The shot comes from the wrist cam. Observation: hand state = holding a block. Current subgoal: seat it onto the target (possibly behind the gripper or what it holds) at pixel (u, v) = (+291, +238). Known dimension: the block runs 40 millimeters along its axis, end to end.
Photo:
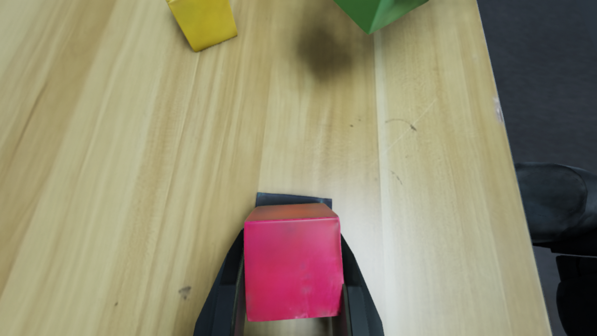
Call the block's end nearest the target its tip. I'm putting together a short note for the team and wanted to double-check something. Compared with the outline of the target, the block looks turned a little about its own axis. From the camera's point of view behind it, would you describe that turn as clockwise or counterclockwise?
Counterclockwise
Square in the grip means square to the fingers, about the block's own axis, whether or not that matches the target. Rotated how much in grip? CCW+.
+6°
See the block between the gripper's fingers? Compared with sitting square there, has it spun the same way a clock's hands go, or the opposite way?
It has spun the opposite way to a clock's hands, by 6°.
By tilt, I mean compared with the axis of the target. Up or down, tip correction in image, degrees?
Down 14°
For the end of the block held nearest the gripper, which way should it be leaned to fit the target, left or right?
left
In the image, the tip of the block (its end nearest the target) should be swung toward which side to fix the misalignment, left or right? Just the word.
right
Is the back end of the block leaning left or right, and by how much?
Right, 2°
